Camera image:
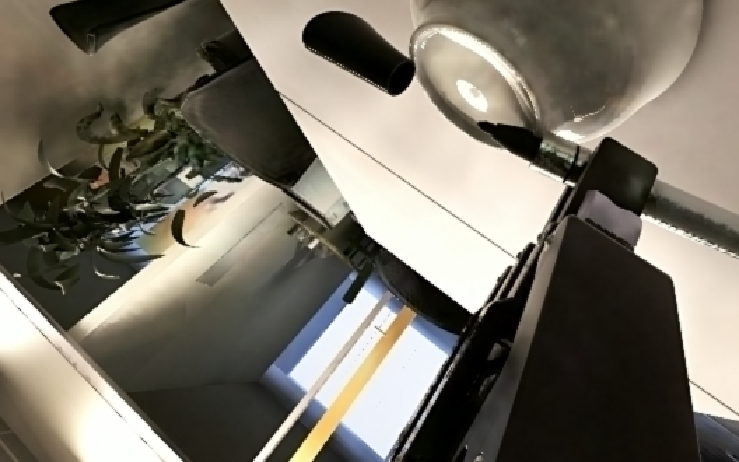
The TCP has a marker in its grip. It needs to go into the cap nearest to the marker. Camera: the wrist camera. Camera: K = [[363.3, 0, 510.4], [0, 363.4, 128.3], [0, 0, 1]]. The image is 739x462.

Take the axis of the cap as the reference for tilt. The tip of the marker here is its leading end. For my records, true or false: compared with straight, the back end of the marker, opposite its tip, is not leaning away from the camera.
False
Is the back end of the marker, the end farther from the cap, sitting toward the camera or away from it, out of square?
Away from it
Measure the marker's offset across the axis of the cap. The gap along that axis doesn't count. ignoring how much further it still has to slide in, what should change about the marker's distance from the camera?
make it closer
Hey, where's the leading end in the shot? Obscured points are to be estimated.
(477, 122)
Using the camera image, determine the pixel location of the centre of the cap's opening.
(401, 78)
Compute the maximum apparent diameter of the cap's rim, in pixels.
36 px
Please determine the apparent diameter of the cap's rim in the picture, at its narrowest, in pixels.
19 px
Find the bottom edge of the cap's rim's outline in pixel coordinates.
(392, 93)
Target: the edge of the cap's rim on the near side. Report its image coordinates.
(393, 73)
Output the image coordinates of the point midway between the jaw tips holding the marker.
(616, 167)
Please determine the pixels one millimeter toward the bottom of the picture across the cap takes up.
2.7
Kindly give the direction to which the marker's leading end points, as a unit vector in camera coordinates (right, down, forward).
[-0.92, -0.40, 0.00]
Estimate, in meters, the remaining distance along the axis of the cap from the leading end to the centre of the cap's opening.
0.0332 m
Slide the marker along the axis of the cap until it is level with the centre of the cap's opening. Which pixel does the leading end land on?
(405, 80)
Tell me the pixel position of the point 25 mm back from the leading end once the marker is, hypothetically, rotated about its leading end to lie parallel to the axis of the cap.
(536, 157)
